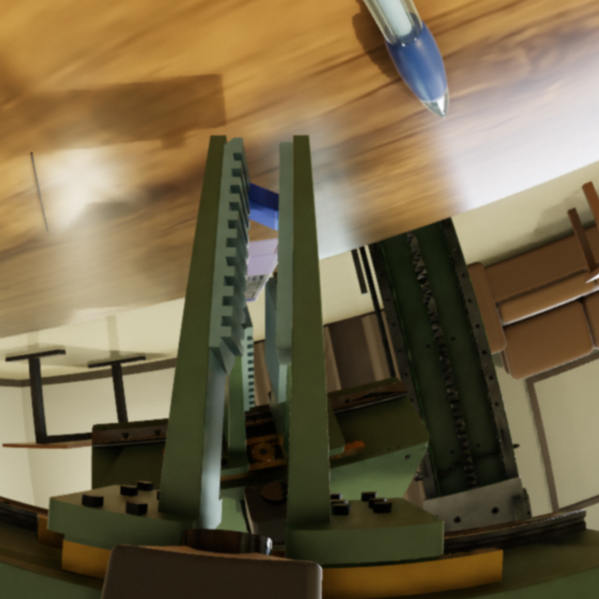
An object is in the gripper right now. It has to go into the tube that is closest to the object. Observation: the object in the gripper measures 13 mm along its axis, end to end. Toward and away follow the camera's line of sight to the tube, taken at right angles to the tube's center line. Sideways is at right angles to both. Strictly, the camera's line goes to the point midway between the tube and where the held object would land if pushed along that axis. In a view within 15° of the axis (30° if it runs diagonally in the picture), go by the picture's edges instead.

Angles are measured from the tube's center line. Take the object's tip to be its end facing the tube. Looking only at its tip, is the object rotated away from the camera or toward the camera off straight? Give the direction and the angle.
Toward the camera, 3.8°

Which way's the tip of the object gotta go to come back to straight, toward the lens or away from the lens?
Away

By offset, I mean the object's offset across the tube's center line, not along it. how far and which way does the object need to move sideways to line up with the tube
2 mm right

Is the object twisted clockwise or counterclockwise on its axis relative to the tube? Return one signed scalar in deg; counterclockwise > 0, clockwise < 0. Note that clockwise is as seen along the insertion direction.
-37.7

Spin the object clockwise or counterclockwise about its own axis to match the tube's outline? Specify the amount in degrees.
counterclockwise, 37.7°

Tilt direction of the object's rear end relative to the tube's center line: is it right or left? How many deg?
left, 12.3°

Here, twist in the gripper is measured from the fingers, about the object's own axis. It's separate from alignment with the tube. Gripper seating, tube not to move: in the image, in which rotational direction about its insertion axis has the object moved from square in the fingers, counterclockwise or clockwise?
Clockwise

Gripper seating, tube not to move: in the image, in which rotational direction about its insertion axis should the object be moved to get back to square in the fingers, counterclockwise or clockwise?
Counterclockwise

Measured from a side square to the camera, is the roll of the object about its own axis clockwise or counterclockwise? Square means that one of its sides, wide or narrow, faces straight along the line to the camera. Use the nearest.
clockwise

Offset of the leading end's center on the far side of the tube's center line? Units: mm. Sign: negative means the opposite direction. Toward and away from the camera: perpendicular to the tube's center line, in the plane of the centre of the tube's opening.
5

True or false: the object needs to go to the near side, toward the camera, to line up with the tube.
True

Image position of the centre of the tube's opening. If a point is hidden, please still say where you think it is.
[264, 247]

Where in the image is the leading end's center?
[265, 220]

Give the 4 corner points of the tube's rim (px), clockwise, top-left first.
[246, 243], [279, 239], [282, 251], [248, 256]

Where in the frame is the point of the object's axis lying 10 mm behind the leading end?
[263, 201]

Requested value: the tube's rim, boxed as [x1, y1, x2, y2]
[246, 239, 282, 256]

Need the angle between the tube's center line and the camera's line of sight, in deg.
18.9°

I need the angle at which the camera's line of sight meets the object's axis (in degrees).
28.6°

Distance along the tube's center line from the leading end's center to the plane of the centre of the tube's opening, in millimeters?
7 mm

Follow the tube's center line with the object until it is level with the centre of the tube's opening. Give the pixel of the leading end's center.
[262, 228]
